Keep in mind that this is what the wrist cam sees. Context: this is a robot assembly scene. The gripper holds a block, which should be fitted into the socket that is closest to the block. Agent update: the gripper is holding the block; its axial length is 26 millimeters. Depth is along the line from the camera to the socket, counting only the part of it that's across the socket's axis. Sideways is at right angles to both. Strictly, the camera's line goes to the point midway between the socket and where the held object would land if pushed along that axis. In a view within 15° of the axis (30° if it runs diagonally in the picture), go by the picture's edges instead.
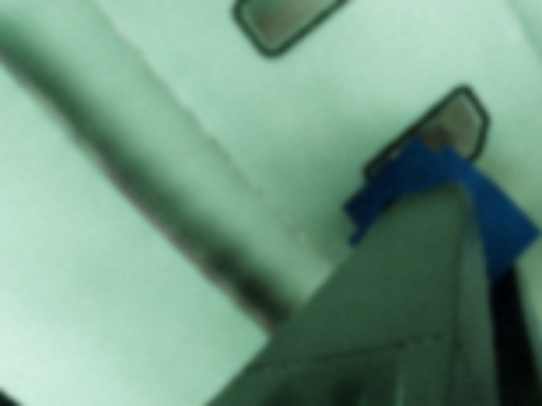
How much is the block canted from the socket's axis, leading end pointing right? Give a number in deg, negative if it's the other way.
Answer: +0.3
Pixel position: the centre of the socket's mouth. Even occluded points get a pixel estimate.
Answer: (433, 153)
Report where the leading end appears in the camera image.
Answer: (392, 184)
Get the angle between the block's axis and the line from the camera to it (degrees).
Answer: 37.2
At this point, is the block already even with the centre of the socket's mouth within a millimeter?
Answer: Yes
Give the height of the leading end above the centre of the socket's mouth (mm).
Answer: 0
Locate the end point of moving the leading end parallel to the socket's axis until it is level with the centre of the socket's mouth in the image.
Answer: (391, 184)
